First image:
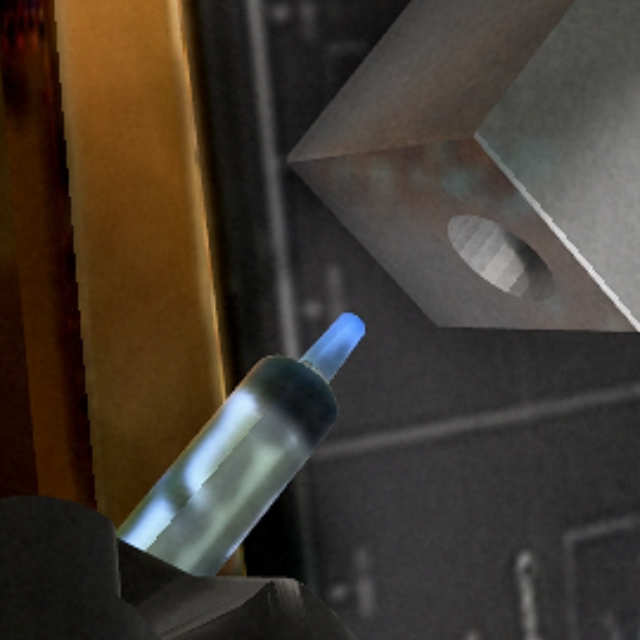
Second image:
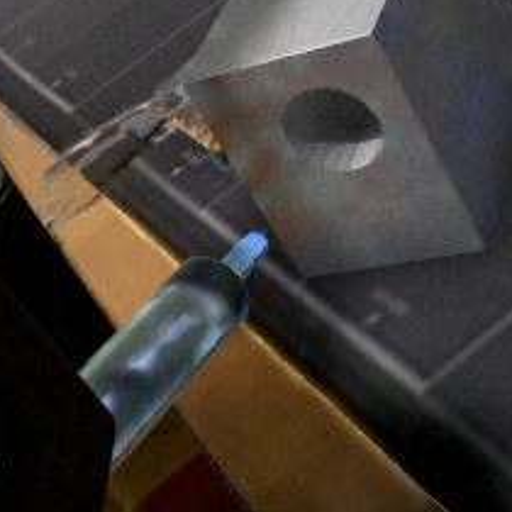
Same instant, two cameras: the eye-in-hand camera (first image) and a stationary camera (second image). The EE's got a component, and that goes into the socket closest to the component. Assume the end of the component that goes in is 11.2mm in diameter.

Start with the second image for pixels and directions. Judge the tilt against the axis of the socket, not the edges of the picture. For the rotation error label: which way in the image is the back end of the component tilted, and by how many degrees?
Left, 13°

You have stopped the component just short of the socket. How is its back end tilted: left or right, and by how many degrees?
Left, 13°

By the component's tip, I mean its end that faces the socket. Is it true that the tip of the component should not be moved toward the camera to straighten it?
No

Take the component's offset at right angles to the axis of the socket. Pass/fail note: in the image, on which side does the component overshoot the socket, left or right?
Left

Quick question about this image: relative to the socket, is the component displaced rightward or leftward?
It's displaced leftward.

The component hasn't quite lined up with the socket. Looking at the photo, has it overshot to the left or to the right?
It has overshot to the left.

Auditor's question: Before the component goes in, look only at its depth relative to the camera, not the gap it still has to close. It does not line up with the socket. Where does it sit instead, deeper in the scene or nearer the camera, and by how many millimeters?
Deeper in the scene, 8.9 mm

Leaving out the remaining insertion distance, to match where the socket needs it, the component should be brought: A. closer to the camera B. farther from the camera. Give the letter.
A
